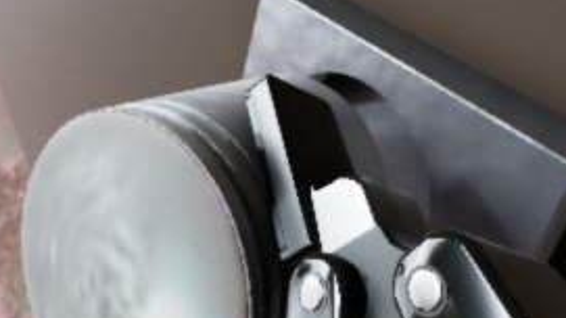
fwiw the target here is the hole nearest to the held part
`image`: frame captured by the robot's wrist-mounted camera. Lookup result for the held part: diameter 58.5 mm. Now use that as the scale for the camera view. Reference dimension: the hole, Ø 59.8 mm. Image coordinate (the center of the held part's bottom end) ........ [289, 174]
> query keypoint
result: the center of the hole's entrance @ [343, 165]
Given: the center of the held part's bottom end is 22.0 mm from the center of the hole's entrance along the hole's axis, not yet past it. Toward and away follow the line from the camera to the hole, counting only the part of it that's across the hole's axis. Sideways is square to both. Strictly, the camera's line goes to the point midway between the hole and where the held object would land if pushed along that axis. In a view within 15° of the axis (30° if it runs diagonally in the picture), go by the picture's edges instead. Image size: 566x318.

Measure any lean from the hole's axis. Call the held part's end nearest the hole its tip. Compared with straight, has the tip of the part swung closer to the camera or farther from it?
farther
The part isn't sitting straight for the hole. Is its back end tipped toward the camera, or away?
Toward
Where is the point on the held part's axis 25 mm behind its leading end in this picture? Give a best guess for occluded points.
[242, 200]
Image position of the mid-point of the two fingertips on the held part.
[194, 150]
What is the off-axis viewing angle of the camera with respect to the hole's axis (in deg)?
45°
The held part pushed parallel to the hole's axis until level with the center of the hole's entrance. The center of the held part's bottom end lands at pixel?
[336, 151]
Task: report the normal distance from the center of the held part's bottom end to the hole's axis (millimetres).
4.7 mm
